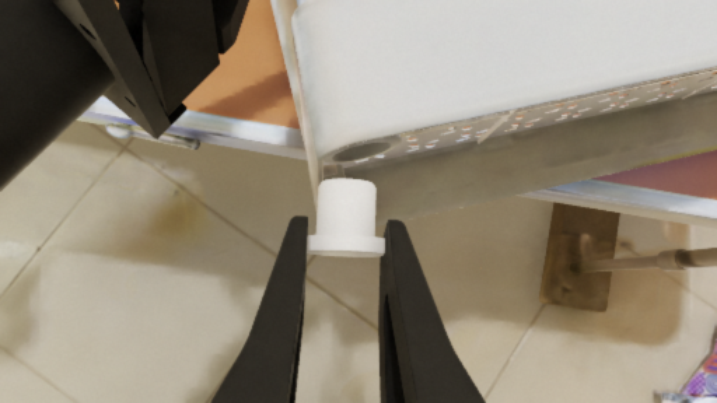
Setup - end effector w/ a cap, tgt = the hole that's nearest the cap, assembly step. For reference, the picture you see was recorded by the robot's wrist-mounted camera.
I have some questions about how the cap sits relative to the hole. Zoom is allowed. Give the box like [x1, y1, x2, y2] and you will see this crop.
[280, 110, 450, 280]
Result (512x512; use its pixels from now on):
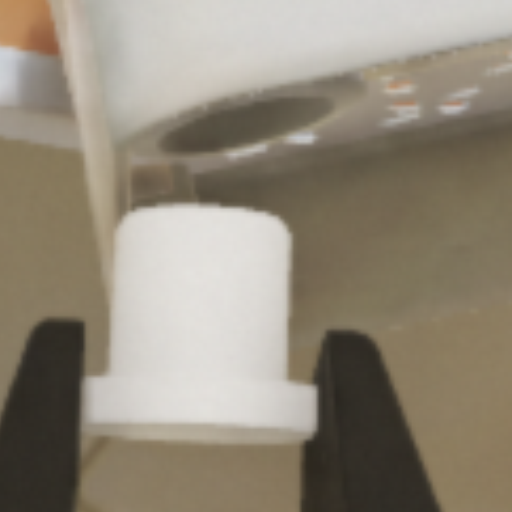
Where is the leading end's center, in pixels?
x=203, y=220
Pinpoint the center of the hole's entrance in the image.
x=246, y=124
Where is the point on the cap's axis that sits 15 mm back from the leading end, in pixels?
x=196, y=421
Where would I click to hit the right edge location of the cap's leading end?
x=290, y=223
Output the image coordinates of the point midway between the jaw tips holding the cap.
x=200, y=359
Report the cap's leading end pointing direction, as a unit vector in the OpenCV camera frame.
[0.04, -0.99, 0.15]
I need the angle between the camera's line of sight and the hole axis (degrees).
78°
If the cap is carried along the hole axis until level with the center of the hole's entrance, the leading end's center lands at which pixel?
x=184, y=137
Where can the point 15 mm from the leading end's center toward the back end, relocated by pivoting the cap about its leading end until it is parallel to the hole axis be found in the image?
x=248, y=417
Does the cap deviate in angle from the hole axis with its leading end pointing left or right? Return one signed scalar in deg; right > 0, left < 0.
+15
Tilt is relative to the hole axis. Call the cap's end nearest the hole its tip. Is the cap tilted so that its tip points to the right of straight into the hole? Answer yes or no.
yes
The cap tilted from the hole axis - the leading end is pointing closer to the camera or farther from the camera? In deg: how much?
farther, 2°
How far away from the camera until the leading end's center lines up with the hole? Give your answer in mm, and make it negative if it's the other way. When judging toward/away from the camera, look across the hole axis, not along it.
+0.4
